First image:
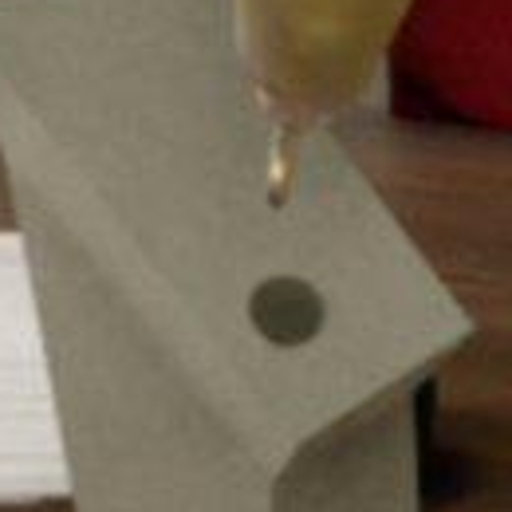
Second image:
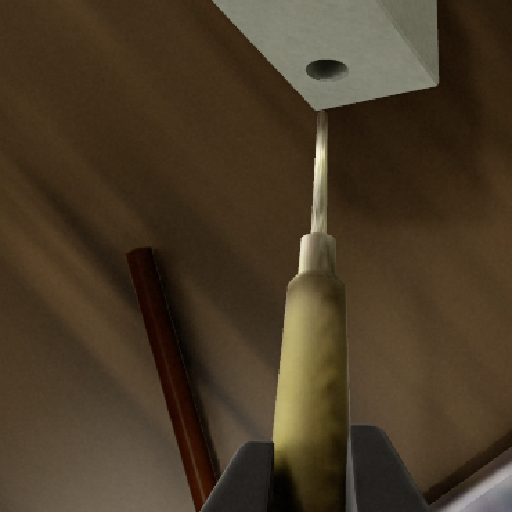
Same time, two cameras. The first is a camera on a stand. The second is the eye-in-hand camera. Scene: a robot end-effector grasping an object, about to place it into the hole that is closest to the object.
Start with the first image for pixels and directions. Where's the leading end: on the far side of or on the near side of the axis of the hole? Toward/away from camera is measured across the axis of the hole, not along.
far side
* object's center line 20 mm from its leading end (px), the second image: (318, 267)
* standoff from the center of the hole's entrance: 0.0088 m
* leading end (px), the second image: (322, 109)
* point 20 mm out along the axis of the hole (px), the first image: (316, 222)
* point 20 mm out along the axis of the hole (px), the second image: (324, 214)
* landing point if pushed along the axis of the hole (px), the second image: (324, 47)
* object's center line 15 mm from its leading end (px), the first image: (295, 113)
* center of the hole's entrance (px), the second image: (327, 70)
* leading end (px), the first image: (276, 202)
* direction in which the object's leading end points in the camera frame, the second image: [0.04, -0.90, 0.43]
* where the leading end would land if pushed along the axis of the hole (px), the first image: (267, 243)
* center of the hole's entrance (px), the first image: (287, 310)
